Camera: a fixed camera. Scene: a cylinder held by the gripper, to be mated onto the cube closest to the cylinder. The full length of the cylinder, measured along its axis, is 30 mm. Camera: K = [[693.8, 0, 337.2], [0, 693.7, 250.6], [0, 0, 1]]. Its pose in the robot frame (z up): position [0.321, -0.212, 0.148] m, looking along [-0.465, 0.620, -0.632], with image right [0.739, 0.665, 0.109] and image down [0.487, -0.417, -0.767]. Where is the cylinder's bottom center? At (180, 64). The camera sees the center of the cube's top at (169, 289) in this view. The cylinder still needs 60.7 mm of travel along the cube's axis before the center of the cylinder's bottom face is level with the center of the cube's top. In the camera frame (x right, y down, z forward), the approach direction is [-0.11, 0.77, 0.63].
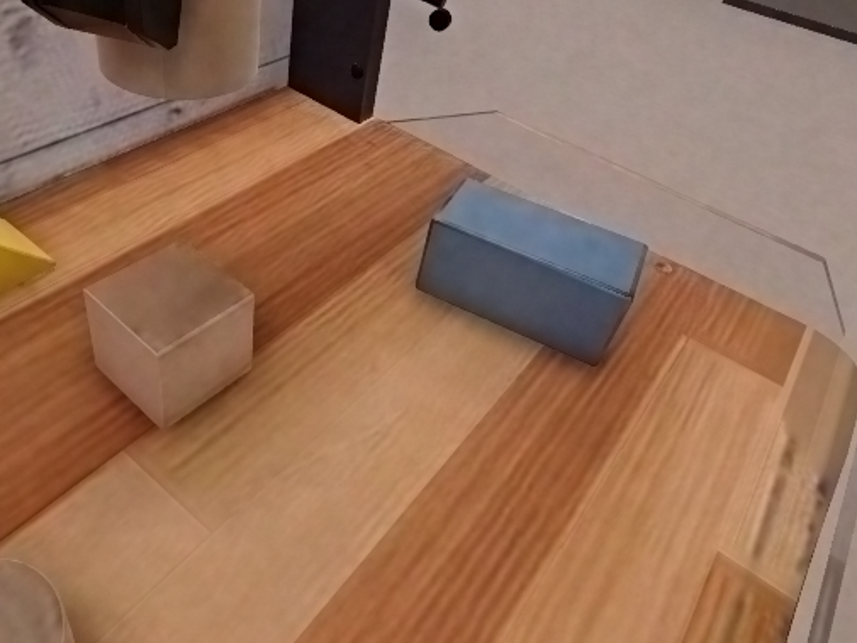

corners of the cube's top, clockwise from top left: (80, 286), (181, 236), (256, 293), (156, 354)
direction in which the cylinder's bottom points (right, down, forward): [-0.11, 0.77, 0.63]
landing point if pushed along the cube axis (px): (188, 299)
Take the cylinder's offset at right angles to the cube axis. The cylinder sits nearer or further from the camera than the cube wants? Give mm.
Nearer, 3.8 mm.
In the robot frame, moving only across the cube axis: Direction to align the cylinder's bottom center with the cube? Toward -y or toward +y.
-y
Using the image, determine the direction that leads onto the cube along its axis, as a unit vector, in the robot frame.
[0.00, 0.00, -1.00]
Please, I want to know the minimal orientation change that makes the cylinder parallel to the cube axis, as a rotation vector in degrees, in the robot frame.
[0, 0, 0]
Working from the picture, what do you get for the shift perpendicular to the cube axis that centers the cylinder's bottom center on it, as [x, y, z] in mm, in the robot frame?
[-5.7, -1.3, 0.0]
